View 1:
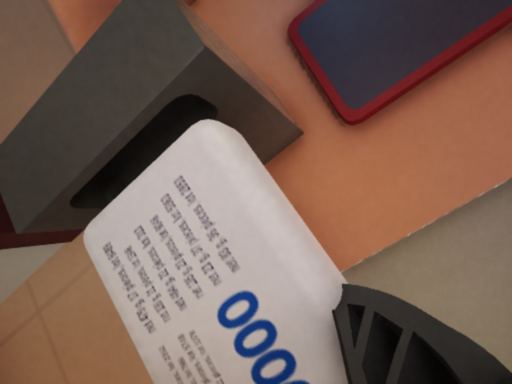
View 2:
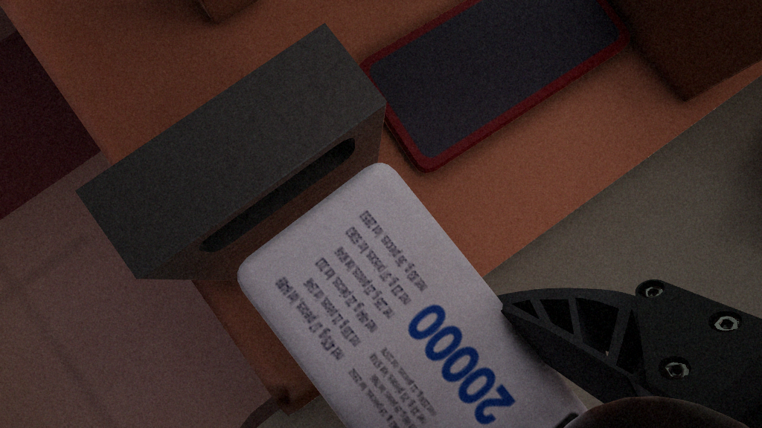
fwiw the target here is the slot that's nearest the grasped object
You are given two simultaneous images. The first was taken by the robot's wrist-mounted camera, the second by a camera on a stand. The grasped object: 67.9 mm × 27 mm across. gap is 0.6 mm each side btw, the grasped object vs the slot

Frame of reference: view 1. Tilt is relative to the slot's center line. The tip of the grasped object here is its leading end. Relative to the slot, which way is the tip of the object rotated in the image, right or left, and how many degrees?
Left, 2 degrees
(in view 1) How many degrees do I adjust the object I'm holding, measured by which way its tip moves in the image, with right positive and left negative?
2°
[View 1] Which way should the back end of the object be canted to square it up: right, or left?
It should be canted left.
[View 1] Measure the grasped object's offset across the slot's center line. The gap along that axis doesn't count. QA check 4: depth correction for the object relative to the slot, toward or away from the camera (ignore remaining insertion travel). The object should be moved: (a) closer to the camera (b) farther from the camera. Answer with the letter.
b
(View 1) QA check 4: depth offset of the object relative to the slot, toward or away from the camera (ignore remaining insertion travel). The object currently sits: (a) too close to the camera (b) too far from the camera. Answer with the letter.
a
